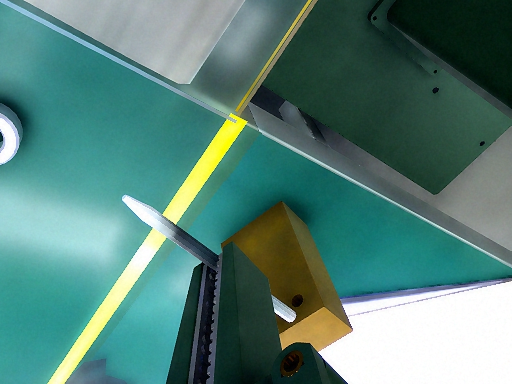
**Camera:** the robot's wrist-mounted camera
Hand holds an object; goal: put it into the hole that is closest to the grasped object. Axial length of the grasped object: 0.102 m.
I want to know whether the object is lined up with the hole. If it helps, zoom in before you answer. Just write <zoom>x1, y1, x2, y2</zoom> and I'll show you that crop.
<zoom>250, 280, 350, 380</zoom>
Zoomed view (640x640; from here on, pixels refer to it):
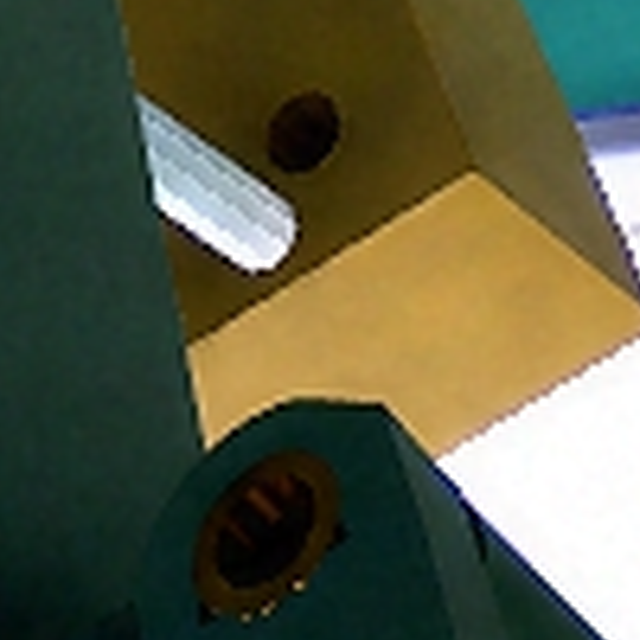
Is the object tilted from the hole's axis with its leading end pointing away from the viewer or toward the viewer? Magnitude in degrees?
Away, 1°
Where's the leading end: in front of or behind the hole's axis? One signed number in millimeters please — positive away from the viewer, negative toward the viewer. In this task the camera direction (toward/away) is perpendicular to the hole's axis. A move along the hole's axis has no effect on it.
-4
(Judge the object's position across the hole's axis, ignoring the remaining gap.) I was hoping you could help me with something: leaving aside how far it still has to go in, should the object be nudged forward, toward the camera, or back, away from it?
back
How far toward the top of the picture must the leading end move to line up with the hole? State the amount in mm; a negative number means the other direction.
7
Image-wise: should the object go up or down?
Up
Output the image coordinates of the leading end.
[270, 238]
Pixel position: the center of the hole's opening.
[302, 132]
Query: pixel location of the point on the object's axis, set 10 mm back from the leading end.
[194, 184]
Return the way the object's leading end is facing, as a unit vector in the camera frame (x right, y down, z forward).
[0.58, 0.55, 0.61]
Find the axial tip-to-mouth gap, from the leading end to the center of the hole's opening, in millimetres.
1 mm
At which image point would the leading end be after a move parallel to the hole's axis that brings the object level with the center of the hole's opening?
[276, 242]
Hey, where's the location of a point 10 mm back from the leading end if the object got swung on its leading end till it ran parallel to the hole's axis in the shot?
[193, 182]
